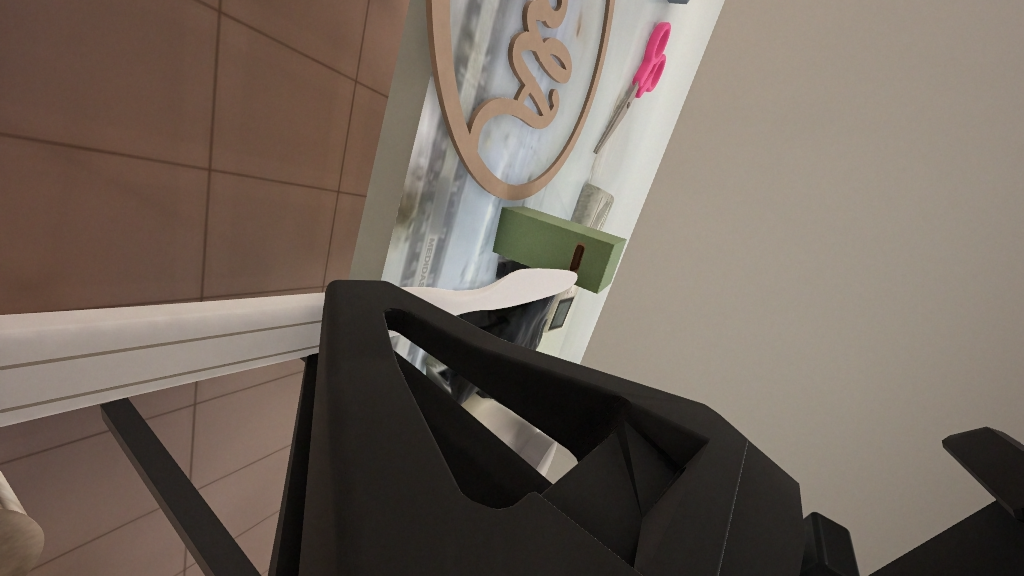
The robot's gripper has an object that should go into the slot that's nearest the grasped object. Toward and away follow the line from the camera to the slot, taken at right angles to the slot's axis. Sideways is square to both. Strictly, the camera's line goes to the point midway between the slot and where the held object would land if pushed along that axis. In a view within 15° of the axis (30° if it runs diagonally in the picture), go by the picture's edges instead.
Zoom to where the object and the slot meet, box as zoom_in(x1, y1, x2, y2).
zoom_in(500, 230, 600, 330)
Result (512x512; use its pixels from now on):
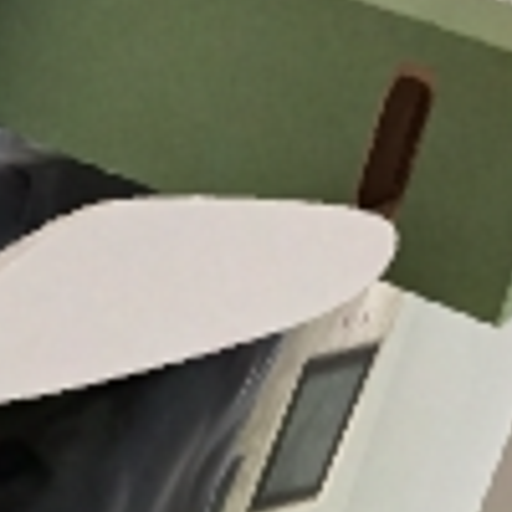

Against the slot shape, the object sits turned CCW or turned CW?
CW

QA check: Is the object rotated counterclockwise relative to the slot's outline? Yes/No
No

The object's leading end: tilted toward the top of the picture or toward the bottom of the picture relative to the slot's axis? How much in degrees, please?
9 degrees down

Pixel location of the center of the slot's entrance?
(392, 150)

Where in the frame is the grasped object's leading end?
(384, 261)

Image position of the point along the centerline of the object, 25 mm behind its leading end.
(282, 274)

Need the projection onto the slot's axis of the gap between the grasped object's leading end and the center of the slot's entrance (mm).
15

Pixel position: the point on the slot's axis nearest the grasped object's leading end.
(345, 170)

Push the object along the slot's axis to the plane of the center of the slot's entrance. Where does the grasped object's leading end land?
(428, 235)
